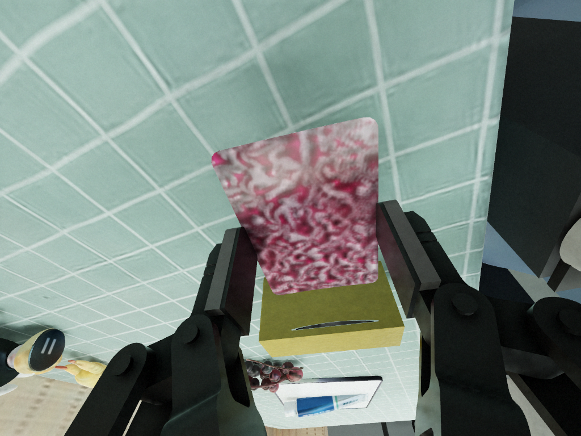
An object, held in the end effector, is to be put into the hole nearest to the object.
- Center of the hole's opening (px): (333, 323)
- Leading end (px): (324, 288)
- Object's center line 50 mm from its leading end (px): (308, 219)
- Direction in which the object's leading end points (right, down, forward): [0.22, 0.76, 0.61]
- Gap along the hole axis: 65.0 mm
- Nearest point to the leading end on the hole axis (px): (322, 276)
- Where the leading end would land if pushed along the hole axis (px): (335, 334)
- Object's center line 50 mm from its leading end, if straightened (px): (309, 225)
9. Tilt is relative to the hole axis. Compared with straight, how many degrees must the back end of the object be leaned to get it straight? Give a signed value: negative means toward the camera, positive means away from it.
-4°
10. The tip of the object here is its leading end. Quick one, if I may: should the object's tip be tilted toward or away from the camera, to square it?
Away
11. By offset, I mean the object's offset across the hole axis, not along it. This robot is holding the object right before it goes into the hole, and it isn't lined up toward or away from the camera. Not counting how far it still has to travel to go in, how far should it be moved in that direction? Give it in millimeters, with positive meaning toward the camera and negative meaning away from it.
-7.6 mm
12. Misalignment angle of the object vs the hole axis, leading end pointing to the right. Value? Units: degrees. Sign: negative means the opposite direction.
0
